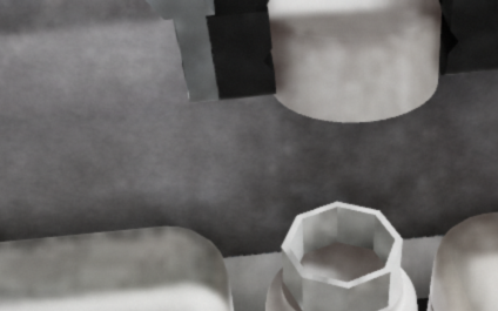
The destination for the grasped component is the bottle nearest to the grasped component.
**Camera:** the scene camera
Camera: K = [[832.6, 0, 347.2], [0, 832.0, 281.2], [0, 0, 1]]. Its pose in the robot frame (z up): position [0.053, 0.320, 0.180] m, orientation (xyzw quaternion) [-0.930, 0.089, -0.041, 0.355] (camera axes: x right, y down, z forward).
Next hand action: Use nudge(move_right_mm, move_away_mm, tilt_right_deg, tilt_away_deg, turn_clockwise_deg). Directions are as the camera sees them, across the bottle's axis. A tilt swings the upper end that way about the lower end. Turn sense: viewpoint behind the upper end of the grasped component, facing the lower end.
nudge(-1.7, -7.6, 2, -8, 0)
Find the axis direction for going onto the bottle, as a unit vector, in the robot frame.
[0.00, 0.00, -1.00]
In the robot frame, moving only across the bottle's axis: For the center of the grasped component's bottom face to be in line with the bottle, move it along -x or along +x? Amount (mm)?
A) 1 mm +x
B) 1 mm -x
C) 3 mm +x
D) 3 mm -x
D
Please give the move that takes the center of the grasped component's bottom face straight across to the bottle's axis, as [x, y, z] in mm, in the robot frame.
[-3.2, -7.1, 0.0]
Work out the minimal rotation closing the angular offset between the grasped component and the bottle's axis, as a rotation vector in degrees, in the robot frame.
[8, 1, 0]
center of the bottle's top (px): (342, 242)
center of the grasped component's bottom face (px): (354, 81)
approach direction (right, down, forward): [-0.01, 0.67, 0.74]
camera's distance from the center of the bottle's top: 16.7 cm
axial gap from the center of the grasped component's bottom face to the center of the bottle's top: 33 mm
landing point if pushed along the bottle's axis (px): (351, 216)
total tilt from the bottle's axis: 8°
